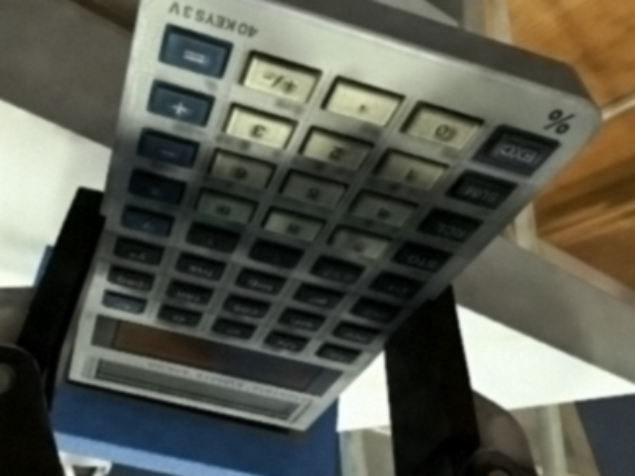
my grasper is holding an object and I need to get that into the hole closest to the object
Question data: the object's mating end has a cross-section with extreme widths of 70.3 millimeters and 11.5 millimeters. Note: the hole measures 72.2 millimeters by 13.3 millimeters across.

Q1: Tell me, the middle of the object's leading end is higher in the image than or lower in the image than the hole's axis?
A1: Lower

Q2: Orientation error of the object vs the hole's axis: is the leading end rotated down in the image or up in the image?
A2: Down

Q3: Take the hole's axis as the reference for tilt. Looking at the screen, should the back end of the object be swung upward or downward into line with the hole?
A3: downward

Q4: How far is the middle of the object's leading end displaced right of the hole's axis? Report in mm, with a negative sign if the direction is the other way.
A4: -1

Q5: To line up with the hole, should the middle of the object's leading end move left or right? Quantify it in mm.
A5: Right, 1 mm

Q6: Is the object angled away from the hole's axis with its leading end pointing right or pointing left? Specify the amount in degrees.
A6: Right, 4°

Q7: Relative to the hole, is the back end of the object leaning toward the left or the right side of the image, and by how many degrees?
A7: Toward the left side, 4 degrees

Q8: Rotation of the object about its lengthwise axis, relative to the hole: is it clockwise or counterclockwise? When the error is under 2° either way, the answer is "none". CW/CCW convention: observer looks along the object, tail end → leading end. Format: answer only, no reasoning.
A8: none

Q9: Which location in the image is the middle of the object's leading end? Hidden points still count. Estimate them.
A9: (192, 388)

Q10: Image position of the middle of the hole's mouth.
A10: (185, 388)

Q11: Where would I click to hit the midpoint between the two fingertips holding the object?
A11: (262, 235)

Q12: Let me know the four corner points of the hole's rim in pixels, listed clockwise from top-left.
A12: (78, 338), (292, 392), (288, 435), (65, 382)

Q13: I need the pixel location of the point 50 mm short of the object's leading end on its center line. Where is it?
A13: (238, 305)

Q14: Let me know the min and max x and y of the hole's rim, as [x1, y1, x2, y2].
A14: [65, 338, 292, 435]

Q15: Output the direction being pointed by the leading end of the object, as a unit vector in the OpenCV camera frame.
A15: [-0.28, 0.63, 0.72]

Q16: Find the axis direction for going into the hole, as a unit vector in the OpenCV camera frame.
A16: [-0.36, 0.45, 0.82]

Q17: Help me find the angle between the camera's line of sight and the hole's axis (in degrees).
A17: 19°

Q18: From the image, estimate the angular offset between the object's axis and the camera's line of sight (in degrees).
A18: 25°

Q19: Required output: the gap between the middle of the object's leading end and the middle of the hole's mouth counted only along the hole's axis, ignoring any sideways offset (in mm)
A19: 12 mm

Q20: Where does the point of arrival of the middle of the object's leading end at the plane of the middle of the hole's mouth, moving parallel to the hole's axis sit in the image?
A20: (181, 395)

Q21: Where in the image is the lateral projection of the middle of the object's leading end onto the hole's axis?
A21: (197, 380)

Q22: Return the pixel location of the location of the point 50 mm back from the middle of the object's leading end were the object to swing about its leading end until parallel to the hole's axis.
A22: (254, 348)
